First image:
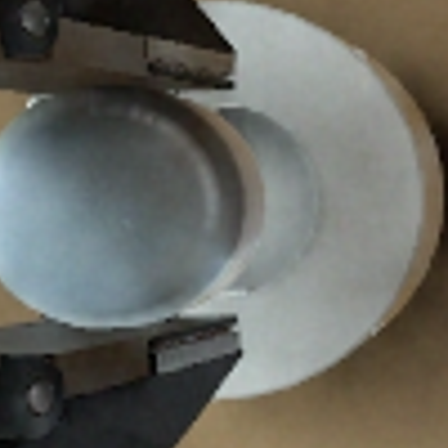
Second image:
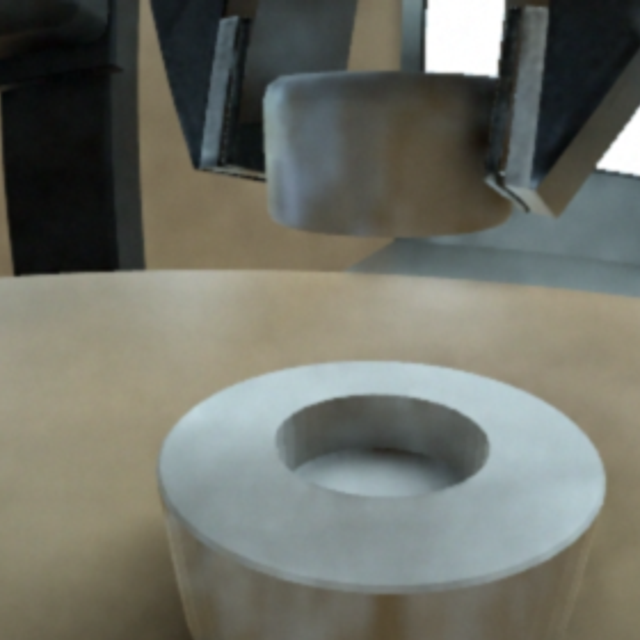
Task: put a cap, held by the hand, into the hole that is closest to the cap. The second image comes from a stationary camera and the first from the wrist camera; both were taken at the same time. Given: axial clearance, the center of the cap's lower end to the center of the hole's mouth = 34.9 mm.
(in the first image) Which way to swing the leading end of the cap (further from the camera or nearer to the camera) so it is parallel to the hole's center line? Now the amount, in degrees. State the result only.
nearer, 7 degrees
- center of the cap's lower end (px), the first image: (144, 204)
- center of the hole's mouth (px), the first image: (217, 200)
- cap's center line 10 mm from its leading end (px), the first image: (125, 205)
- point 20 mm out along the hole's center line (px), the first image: (176, 203)
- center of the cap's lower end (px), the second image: (390, 208)
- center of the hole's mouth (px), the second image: (382, 437)
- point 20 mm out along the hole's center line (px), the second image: (386, 312)
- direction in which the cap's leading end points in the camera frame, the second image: [0.00, 0.83, 0.56]
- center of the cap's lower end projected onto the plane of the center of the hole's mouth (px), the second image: (381, 439)
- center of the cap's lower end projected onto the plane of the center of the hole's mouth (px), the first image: (222, 198)

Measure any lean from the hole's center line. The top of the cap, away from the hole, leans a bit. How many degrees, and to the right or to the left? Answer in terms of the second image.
2° to the left
